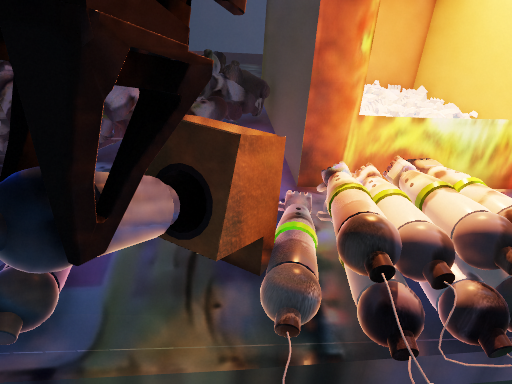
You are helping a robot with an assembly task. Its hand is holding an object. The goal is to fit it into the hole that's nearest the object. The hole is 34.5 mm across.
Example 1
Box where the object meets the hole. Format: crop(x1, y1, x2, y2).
crop(0, 10, 310, 320)
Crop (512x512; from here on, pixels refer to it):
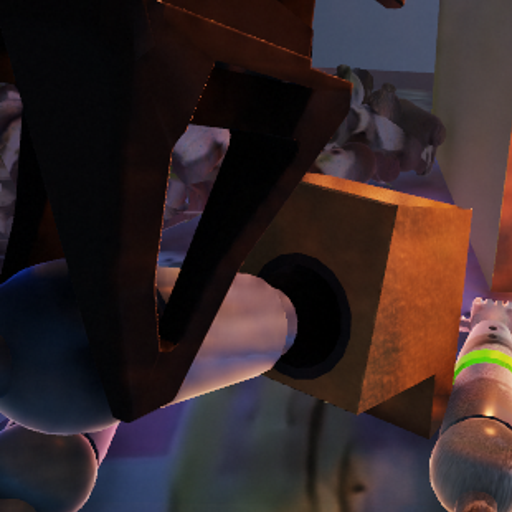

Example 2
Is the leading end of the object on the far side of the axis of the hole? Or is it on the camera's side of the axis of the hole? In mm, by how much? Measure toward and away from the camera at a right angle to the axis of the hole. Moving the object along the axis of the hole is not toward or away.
0.3 mm to the camera's side

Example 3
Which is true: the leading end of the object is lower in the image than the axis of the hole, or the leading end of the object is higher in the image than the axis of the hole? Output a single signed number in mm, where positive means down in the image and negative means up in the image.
-0.2

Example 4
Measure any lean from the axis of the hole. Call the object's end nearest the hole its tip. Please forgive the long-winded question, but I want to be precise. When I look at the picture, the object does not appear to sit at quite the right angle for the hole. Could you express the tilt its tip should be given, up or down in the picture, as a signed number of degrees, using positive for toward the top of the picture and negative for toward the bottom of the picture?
+3.6°

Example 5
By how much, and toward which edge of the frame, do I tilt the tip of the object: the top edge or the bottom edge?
3.6° toward the top edge

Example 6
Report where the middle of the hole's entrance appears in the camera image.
[297, 317]

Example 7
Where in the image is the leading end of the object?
[268, 322]

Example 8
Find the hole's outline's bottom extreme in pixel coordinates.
[308, 368]

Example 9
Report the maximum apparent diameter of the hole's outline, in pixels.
105

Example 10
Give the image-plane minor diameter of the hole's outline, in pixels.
83

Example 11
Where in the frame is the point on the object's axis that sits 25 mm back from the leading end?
[207, 330]

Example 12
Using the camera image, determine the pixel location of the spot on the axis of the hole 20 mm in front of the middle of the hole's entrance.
[255, 326]

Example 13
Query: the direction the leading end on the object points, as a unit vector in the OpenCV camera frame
[0.43, -0.05, 0.90]

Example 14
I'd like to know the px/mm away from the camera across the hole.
2.4

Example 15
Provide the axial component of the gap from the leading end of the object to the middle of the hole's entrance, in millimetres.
14.4

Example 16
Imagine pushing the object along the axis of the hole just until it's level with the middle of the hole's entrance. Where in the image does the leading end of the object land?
[297, 316]

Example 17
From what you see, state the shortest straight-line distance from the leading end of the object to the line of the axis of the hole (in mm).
0.3
